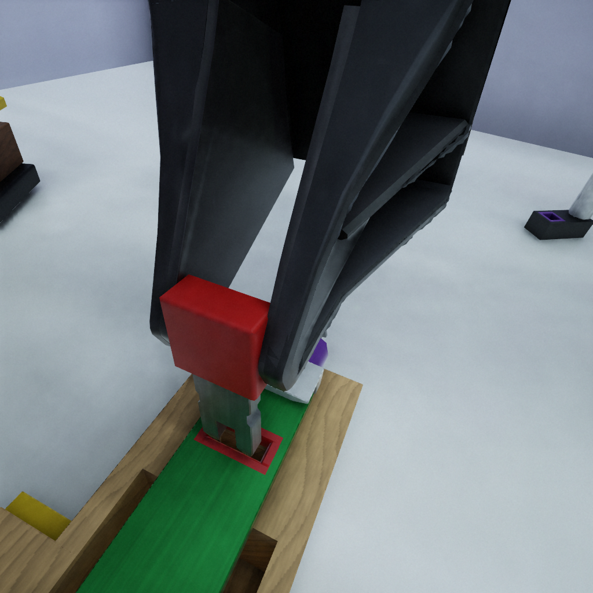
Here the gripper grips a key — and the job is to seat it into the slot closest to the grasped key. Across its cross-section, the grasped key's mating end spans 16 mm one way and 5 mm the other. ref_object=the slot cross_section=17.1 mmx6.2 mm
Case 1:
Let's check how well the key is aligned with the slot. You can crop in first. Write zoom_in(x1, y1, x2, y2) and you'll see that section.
zoom_in(60, 270, 340, 550)
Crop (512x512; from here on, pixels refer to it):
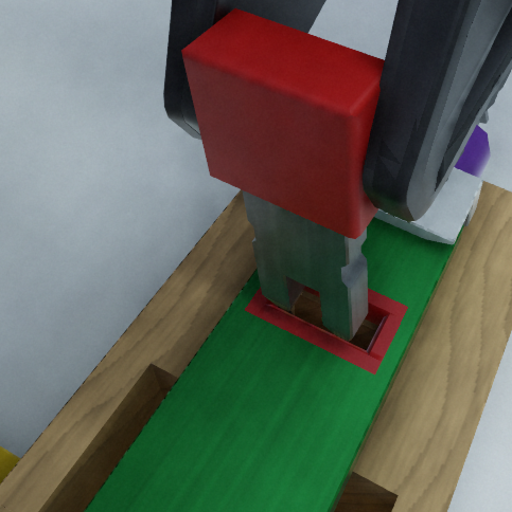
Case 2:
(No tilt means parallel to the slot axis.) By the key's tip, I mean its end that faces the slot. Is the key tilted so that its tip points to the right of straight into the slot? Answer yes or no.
yes
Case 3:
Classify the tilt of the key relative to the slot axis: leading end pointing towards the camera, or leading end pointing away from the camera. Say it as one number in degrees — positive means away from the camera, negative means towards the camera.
-4
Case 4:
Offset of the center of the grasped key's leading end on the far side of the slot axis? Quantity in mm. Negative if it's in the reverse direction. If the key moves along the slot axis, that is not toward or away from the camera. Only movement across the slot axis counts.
-2.6
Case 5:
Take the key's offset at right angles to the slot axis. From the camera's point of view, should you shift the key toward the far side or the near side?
The far side
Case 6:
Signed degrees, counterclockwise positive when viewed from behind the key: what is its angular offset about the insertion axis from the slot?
-3
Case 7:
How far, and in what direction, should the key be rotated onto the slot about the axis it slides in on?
3 degrees counterclockwise
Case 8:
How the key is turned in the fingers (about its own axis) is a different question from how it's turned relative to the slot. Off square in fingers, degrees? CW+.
+2°
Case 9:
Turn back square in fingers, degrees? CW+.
-2°
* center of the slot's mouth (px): (327, 308)
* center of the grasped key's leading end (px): (316, 316)
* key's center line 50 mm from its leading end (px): (289, 69)
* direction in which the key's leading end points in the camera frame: [-0.05, 0.78, 0.62]
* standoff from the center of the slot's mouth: 2.6 mm
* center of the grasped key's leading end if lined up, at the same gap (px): (327, 300)
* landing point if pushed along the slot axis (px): (316, 324)
